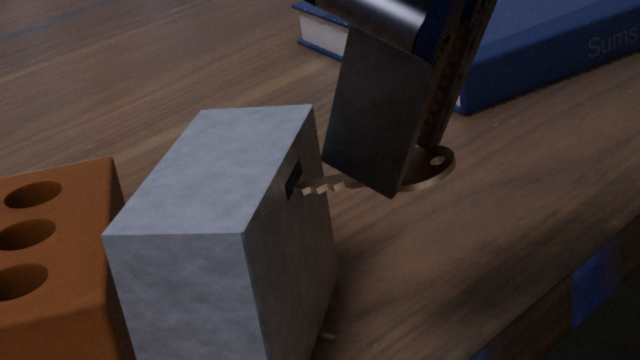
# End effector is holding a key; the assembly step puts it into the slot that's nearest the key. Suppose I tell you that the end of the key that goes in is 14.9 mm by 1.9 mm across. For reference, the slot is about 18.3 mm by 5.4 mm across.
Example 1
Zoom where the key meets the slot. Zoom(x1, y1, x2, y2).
zoom(190, 90, 460, 360)
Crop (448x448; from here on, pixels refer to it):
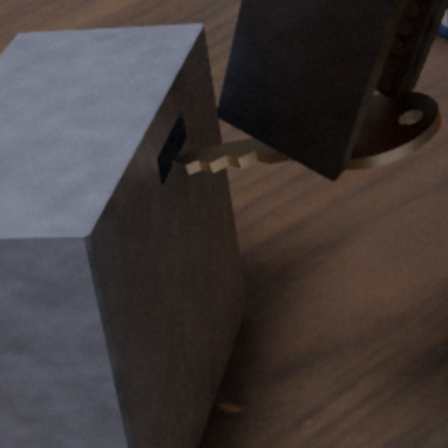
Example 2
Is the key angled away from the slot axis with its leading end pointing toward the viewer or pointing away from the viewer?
away
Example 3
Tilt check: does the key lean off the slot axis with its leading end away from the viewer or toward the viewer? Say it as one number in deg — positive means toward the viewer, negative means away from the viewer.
-5.4
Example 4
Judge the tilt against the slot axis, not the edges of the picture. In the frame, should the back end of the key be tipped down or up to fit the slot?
down
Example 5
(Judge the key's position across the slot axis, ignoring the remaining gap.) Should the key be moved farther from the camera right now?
Yes
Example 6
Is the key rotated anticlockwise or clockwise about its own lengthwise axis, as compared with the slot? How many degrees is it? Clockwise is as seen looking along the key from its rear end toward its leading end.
1.0° anticlockwise
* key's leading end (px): (174, 165)
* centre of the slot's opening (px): (172, 147)
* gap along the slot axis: 1.5 mm
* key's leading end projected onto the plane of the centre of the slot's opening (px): (165, 165)
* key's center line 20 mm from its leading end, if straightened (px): (291, 162)
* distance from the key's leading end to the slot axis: 5.5 mm
